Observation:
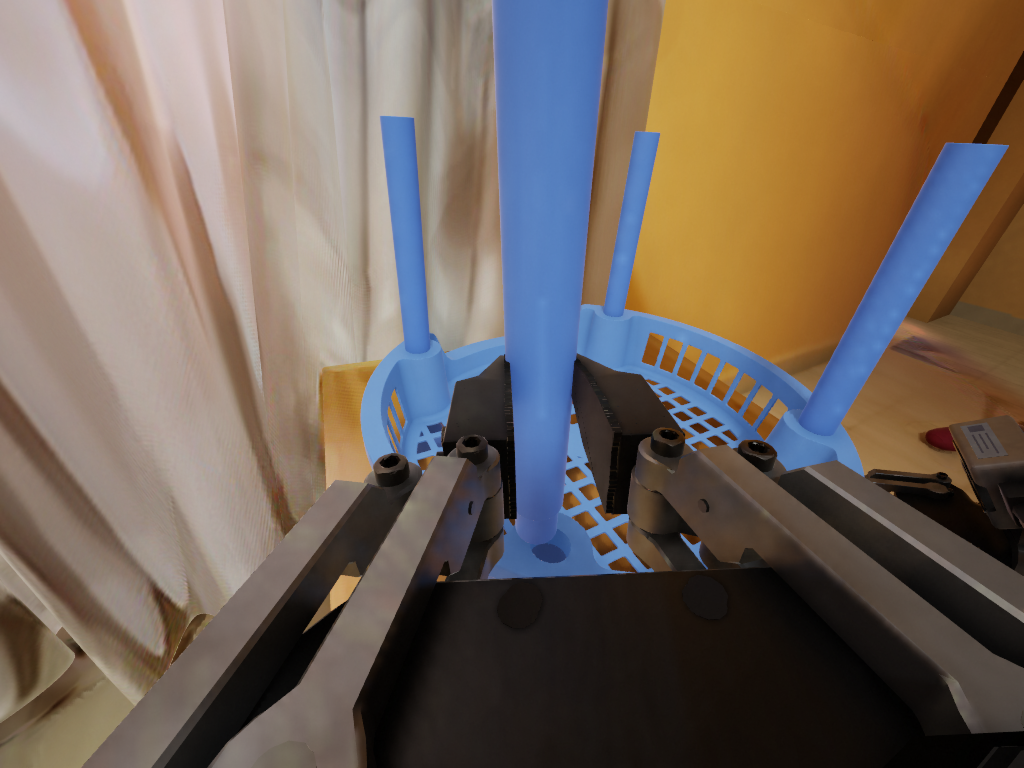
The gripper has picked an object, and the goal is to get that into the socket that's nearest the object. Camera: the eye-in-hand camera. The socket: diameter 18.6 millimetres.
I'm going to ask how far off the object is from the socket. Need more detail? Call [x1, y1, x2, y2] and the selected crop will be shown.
[400, 400, 660, 660]
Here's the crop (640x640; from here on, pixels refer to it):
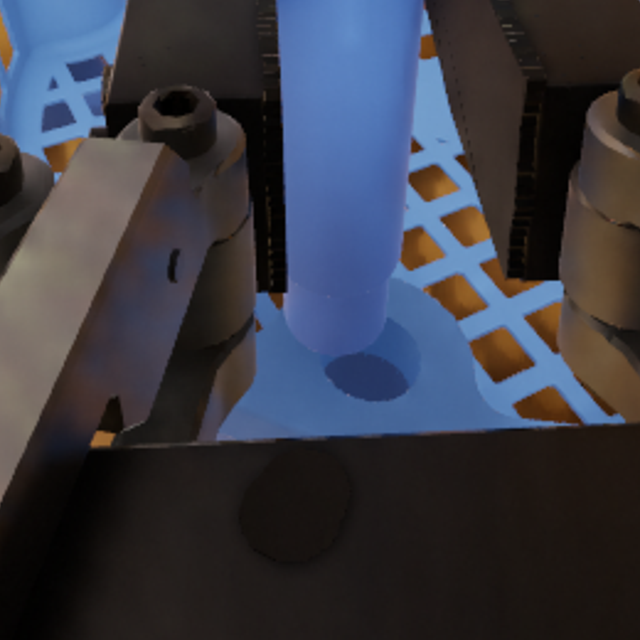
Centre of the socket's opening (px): (369, 355)
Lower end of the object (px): (335, 312)
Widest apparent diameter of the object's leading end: 102 px
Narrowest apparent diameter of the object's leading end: 90 px
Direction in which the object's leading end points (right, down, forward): [0.02, 0.79, 0.61]
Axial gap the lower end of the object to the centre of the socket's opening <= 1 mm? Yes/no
No
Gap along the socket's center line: 15 mm
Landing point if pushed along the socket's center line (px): (329, 364)
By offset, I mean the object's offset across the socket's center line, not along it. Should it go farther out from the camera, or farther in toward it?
Farther out from the camera, 3 mm.
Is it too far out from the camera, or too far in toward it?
Too far in toward the camera, 3 mm.
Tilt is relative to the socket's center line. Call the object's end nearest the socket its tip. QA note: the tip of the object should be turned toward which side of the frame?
Left
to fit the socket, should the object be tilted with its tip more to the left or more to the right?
left
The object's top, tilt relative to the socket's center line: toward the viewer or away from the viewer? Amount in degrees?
Toward, 6°
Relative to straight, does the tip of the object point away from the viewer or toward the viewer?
away
